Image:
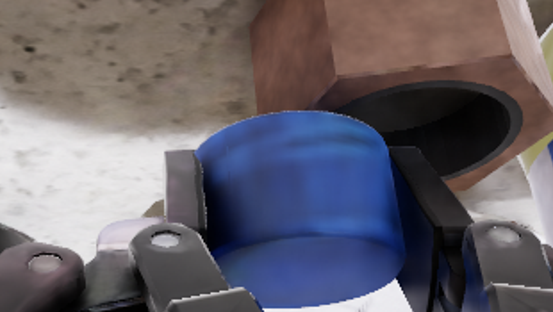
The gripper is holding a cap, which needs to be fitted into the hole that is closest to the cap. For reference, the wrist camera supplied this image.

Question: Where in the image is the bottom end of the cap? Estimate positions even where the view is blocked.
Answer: (286, 160)
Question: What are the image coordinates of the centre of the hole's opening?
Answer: (410, 141)
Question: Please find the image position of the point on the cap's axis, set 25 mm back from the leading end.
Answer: (297, 270)
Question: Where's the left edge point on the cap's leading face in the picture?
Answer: (191, 175)
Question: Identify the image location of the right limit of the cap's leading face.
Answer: (387, 146)
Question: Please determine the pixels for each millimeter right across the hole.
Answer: 4.6
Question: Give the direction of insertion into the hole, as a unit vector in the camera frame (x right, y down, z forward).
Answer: [-0.04, -0.88, 0.48]
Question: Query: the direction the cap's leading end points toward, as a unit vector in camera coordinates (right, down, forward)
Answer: [-0.02, -0.88, 0.47]
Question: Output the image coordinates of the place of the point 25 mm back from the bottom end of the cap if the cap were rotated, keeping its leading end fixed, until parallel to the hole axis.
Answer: (299, 270)
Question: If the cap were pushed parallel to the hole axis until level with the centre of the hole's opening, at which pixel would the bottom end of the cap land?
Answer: (283, 131)
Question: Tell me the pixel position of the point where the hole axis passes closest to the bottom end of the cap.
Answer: (415, 170)
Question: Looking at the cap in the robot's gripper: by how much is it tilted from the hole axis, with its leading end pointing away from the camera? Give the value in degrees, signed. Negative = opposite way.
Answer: 0
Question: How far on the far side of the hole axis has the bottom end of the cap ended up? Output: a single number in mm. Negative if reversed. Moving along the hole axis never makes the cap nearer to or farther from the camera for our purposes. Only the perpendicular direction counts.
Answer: -14
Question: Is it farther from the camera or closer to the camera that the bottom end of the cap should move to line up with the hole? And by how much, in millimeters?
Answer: Farther, 14 mm
